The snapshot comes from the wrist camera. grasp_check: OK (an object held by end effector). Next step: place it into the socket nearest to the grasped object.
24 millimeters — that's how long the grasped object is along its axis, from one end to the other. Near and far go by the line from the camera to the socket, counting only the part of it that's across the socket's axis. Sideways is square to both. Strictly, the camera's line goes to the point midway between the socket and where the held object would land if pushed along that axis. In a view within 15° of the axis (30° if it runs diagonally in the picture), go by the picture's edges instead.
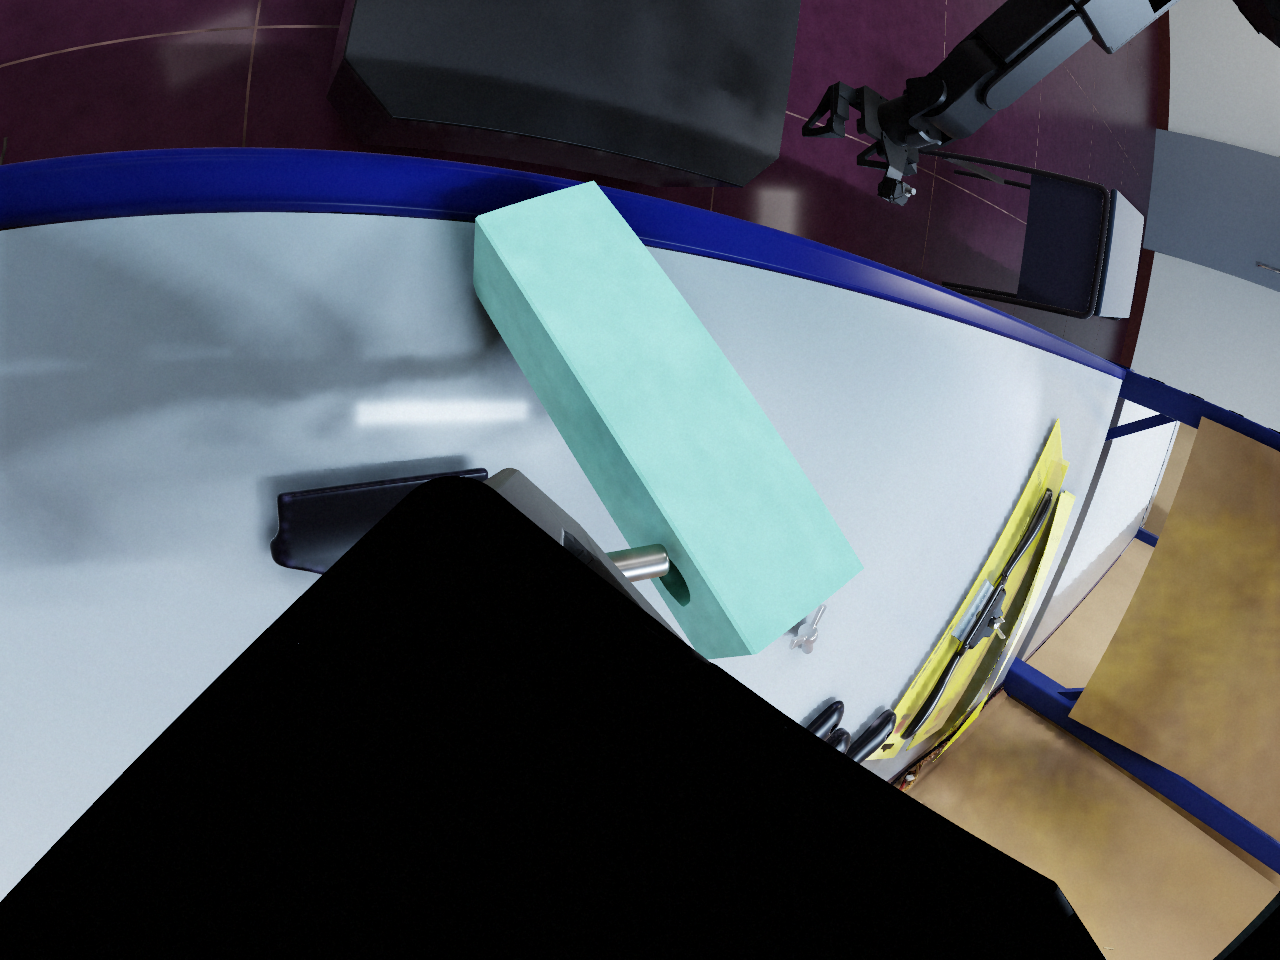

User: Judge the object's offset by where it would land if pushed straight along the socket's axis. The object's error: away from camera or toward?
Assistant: Toward the camera.
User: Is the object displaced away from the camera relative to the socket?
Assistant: No
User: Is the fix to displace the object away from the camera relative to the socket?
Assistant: Yes
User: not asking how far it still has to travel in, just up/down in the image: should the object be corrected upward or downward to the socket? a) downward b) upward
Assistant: a
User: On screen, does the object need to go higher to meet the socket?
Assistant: No
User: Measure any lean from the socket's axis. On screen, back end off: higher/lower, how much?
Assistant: Higher, 19.7°
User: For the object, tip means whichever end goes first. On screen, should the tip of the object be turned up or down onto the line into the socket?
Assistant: up
